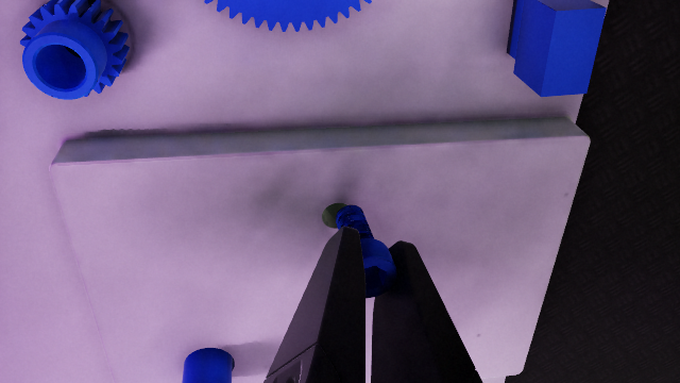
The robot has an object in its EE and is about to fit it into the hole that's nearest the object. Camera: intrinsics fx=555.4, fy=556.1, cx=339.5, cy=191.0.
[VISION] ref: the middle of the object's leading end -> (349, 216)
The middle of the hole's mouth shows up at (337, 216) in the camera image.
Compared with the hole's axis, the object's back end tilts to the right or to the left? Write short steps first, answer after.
Leading end at (349, 216)
20 mm back along its center line: (363, 258)
If it were straight, that would be at (361, 261)
The difference has a component of 2.2 px to the right
At about 3.92 px/mm, that's 2.2 / 3.92 = 0.6 mm
Its back end leans asin(0.6 / 20) = 2° that way, so its leading end points to the left
=> Right
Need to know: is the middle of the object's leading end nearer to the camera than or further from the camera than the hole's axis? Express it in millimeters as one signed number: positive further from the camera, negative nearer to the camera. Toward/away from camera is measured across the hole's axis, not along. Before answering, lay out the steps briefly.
Leading end at (349, 216), hole at (337, 216)
Gap along the axis ≈ 5.1 mm
Pushed straight in, it lands at (346, 206)
Its miss has a component of 7.4 px nearer to the camera
Scale that way ≈ 2.76 px/mm
Offset = 7.4 / 2.76 = 2.7 mm
=> -2.7
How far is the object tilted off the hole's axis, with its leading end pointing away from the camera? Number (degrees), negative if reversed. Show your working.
If it were straight, the object would be seen about 37° from end-on
It's seen about 35° from end-on
Its back end leans 37 - 35 = 2° nearer to the camera, so its leading end points further from the camera
=> 2
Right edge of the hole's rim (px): (352, 212)
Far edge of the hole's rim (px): (340, 227)
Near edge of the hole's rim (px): (334, 203)
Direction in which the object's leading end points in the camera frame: [-0.16, -0.50, 0.85]
